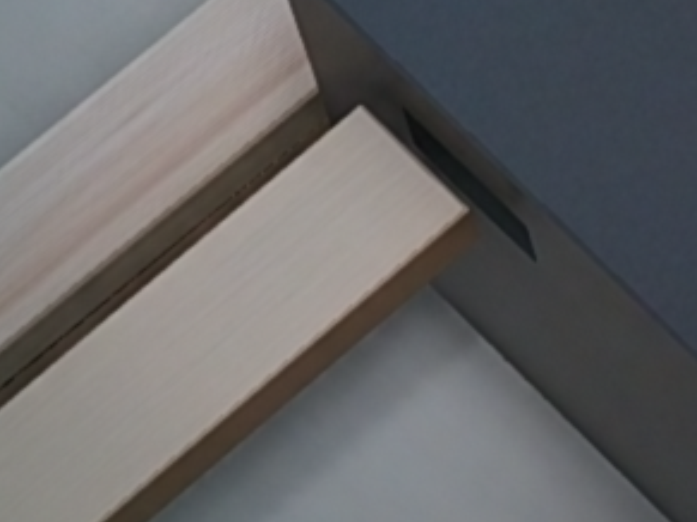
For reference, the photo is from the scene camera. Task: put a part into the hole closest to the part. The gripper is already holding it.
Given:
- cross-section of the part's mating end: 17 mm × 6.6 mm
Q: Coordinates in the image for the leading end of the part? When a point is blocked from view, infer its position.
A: (422, 169)
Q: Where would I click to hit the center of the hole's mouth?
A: (469, 185)
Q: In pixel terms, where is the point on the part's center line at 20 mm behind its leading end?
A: (268, 300)
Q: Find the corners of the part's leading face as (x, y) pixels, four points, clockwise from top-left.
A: (361, 101), (472, 208), (483, 238), (373, 131)
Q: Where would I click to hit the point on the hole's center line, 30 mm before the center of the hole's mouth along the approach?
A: (237, 379)
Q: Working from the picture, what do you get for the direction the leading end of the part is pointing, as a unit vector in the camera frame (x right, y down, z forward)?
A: [0.74, -0.63, 0.22]
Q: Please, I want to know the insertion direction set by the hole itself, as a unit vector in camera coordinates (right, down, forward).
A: [0.75, -0.62, 0.24]
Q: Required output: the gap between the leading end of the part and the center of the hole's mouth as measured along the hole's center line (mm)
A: 3
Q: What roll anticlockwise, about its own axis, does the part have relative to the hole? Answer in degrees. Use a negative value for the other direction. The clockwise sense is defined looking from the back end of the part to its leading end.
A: 1.4
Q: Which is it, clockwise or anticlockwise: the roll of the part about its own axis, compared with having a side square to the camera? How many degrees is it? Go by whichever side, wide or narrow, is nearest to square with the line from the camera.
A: 28.3° anticlockwise
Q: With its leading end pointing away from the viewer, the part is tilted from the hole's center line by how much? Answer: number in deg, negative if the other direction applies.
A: -1.1
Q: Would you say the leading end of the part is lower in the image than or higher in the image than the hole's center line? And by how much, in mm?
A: 4 mm higher
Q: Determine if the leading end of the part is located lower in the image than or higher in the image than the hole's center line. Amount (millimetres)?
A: 4 mm higher
